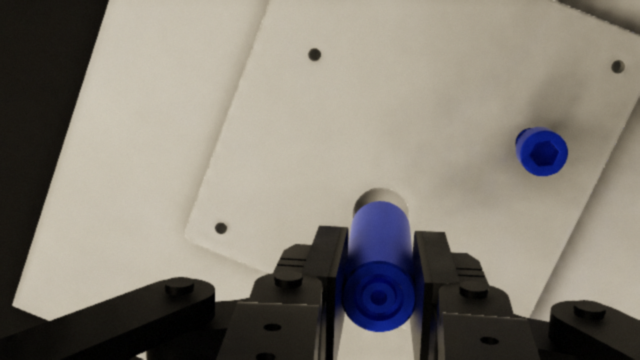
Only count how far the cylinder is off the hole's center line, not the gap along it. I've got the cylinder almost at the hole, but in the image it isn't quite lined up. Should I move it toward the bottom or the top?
bottom

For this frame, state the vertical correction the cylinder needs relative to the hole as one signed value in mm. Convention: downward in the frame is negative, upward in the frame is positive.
-3 mm

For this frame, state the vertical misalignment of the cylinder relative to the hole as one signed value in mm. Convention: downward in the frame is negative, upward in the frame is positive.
+3 mm
